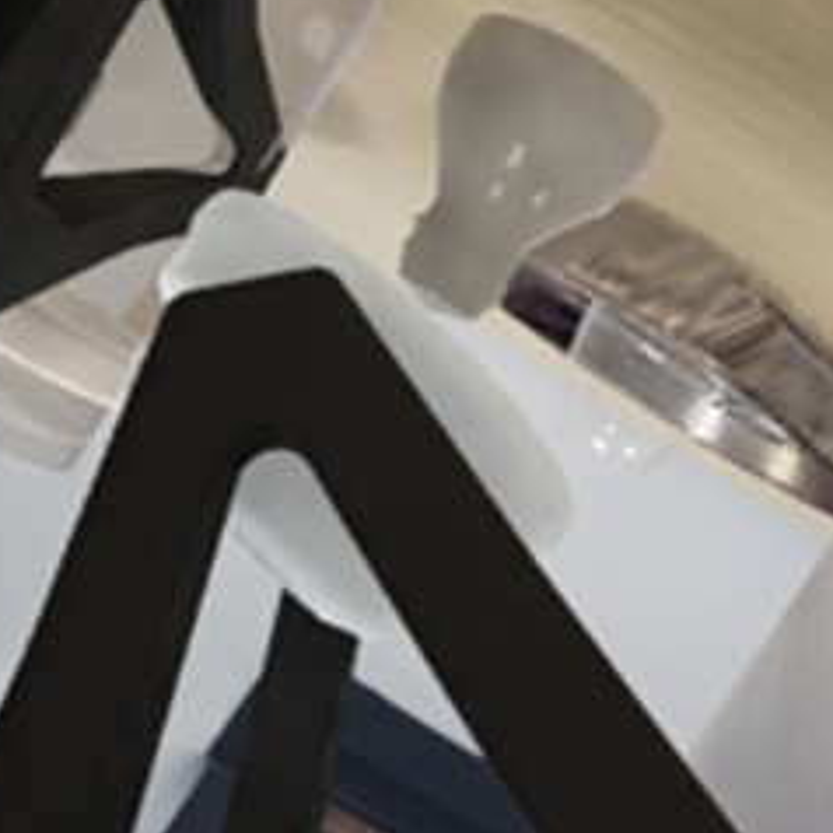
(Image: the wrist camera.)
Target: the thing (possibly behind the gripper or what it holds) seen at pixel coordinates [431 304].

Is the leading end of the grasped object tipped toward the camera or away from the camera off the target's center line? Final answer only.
away
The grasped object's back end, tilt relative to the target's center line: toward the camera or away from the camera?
toward
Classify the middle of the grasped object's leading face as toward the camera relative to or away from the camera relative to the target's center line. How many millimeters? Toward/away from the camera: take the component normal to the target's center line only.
Hard to tell from this view: somewhere between 8 mm toward and 14 mm away. I'd look again from closer, or from another side.
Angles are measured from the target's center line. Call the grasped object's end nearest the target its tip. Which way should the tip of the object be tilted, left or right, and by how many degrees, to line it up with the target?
Left, 11 degrees
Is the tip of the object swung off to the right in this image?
Yes.
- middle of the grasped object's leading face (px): (389, 369)
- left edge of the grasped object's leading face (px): (214, 208)
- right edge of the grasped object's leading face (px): (569, 533)
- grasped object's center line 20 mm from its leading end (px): (258, 507)
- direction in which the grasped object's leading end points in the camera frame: [0.68, -0.69, 0.26]
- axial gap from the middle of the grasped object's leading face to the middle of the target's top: 8 mm
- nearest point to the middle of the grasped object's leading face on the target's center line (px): (391, 370)
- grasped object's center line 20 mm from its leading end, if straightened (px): (290, 529)
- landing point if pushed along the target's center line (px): (430, 302)
